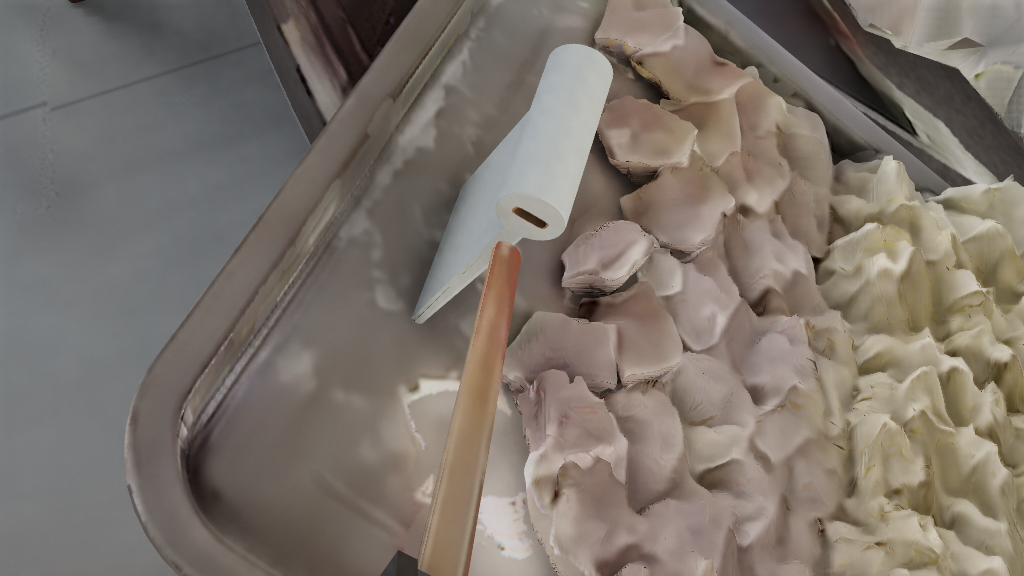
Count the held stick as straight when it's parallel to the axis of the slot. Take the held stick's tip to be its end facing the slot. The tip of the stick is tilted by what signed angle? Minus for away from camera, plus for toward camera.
-20°

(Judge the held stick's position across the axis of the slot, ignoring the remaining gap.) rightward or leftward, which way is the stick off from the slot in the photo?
leftward

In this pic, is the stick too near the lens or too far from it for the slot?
Too far

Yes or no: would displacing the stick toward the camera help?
Yes

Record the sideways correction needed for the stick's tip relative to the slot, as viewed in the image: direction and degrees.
Right, 5°

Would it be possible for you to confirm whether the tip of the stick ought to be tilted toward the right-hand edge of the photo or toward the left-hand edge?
It ought to be tilted toward the right-hand edge.
